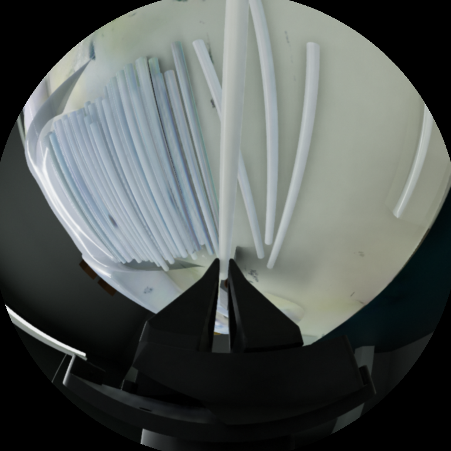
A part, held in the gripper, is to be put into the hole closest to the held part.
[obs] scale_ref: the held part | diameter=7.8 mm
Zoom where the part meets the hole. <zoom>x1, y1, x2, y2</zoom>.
<zoom>180, 240, 280, 340</zoom>
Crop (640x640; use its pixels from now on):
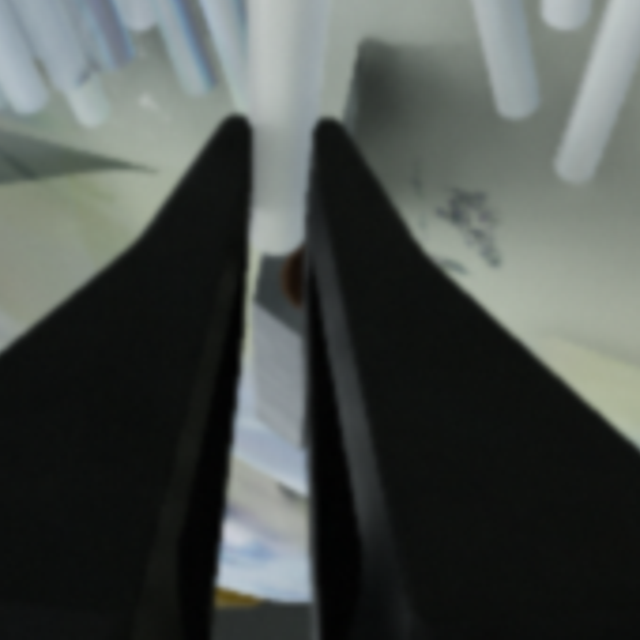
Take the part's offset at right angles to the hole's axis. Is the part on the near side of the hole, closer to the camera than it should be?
Yes
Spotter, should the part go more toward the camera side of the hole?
No
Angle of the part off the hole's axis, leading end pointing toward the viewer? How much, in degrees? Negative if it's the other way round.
-0.1
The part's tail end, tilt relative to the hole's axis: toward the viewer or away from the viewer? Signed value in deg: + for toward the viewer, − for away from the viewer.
0.1
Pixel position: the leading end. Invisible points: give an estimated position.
(276, 230)
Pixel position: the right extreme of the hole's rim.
(359, 280)
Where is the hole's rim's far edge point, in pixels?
(323, 245)
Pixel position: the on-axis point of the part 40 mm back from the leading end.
(286, 40)
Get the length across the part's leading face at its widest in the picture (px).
60 px
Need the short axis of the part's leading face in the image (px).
51 px
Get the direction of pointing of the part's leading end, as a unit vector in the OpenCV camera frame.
[-0.04, 0.71, 0.70]
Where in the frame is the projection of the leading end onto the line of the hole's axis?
(331, 194)
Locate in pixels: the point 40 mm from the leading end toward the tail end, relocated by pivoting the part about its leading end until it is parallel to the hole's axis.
(280, 39)
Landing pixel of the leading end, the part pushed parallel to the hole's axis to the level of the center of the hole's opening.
(274, 309)
